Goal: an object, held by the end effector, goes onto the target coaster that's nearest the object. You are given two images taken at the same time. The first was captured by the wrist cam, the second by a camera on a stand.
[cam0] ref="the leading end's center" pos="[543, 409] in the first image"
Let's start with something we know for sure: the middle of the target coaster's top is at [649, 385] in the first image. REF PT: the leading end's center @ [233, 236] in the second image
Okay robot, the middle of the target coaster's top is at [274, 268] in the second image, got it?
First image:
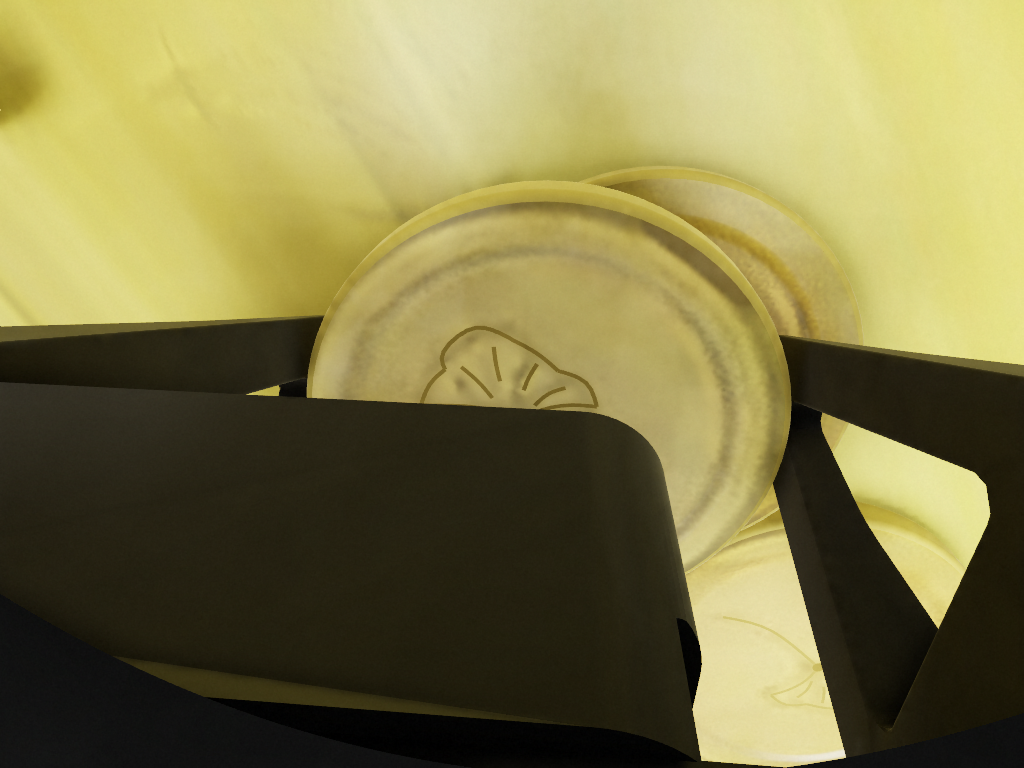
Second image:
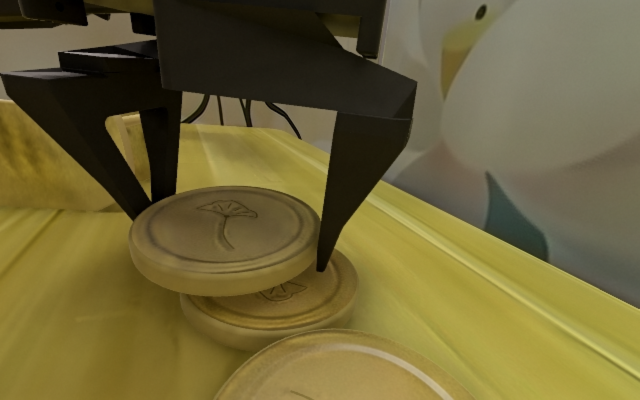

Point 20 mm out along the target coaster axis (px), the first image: [662, 433]
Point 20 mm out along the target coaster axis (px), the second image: [277, 228]
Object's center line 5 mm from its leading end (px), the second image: [233, 226]
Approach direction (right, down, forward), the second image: [-0.11, 0.94, 0.33]
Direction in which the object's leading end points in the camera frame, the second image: [-0.10, 0.91, 0.41]
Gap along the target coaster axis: 13 mm
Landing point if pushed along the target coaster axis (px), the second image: [233, 260]
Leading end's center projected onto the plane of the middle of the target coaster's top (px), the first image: [546, 381]
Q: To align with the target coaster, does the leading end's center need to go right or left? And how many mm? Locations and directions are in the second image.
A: Right, 19 mm
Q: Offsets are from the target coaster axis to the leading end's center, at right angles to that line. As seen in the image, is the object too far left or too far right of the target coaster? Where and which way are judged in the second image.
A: Too far left
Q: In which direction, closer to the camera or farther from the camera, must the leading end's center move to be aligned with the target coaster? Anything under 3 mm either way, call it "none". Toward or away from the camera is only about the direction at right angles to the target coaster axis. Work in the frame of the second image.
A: Closer
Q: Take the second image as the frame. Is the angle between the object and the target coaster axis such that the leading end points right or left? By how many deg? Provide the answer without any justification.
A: Right, 1°
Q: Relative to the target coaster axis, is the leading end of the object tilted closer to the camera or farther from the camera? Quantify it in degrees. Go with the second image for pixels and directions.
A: Farther, 4°
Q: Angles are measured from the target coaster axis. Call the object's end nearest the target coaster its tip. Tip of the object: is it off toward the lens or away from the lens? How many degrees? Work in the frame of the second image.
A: Away from the lens, 4°
